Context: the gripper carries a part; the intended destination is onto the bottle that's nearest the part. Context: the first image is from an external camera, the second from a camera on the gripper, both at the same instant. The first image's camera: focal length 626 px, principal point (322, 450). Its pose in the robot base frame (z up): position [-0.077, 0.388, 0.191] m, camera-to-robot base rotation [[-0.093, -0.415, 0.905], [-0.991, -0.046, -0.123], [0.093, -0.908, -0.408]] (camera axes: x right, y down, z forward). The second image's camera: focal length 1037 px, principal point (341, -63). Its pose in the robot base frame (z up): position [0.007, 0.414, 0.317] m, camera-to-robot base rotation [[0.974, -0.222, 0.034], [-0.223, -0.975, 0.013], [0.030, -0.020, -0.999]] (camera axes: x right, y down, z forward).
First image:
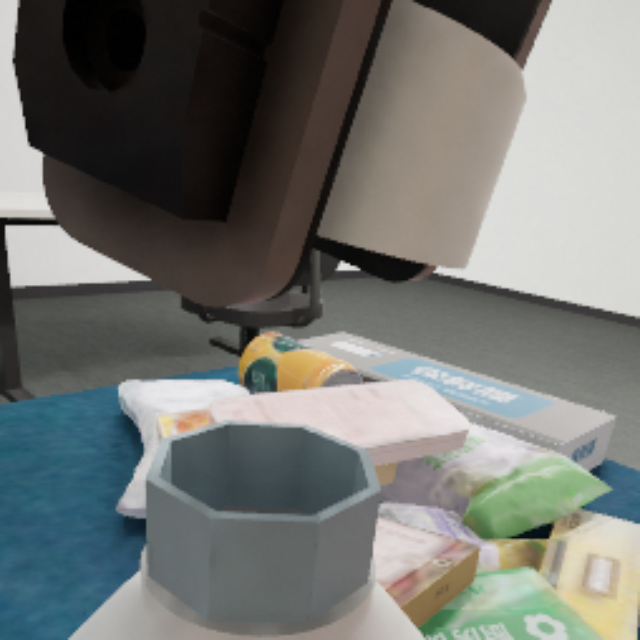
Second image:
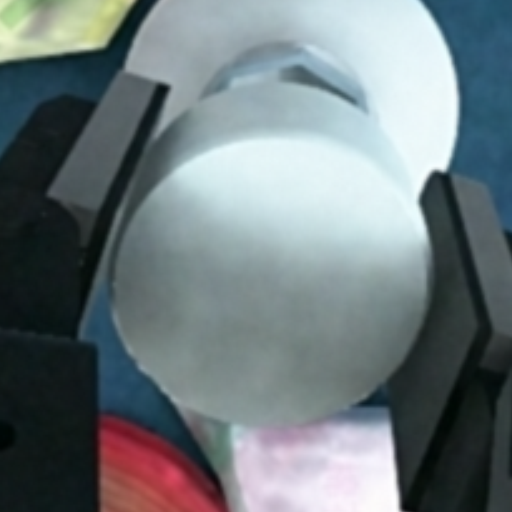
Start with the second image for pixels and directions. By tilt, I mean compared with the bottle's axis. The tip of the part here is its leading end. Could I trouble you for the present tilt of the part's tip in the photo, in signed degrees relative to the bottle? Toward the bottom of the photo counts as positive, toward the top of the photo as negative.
-11°
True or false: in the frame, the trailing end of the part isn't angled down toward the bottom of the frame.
False
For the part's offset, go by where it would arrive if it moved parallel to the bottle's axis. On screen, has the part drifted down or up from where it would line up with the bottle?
Down
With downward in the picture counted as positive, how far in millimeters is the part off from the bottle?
+3 mm
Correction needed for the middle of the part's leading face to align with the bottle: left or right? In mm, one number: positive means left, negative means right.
-1
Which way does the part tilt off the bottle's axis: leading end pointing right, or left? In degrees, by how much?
1° left
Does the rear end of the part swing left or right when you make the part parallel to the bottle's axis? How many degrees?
1° left
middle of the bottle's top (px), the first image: (266, 463)
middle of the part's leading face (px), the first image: (307, 215)
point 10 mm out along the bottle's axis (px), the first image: (271, 389)
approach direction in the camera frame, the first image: [-0.09, 0.91, 0.41]
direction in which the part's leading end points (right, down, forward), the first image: [-0.28, 0.88, 0.39]
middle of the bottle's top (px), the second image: (283, 151)
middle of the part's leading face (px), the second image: (273, 219)
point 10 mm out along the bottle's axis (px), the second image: (282, 164)
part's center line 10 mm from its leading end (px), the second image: (272, 256)
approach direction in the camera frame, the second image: [-0.03, 0.02, 1.00]
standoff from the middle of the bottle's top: 30 mm
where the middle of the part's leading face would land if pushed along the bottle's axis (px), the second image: (280, 170)
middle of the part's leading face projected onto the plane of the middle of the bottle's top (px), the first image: (287, 468)
